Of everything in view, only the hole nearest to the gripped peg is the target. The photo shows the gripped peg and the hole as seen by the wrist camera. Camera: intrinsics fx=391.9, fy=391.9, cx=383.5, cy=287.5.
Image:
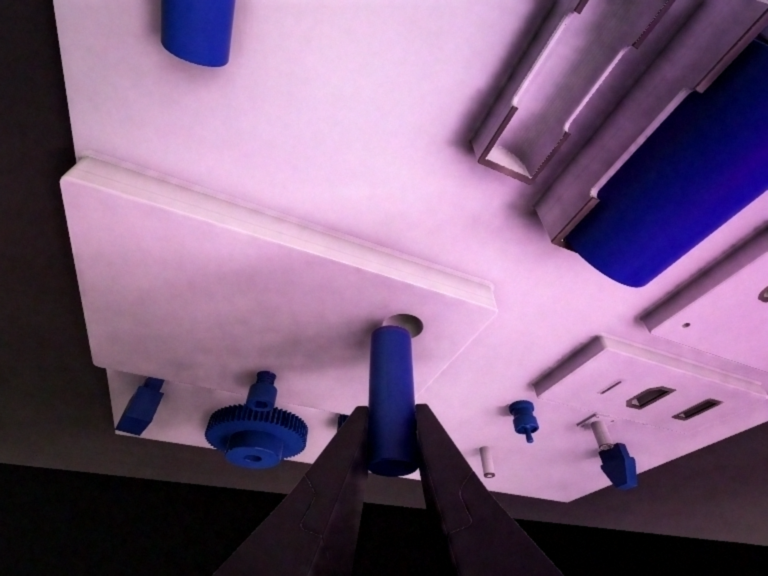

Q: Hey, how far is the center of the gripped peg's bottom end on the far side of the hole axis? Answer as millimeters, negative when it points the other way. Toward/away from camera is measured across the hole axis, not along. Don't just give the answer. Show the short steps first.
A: Leading end at [390, 336], hole at [402, 327]
Gap along the axis ≈ 6.6 mm
Pushed straight in, it lands at [390, 323]
Its miss has a component of 4.3 px nearer to the camera
Scale that way ≈ 1.56 px/mm
Offset = 4.3 / 1.56 = 2.8 mm
Answer: -2.8
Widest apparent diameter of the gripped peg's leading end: 41 px
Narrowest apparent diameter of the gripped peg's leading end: 24 px
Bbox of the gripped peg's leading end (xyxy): [370, 324, 411, 348]
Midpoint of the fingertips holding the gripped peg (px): [396, 411]
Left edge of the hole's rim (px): [381, 328]
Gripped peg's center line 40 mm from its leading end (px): [391, 438]
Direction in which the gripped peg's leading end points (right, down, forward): [0.00, -0.73, 0.68]
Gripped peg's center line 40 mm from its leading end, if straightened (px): [392, 437]
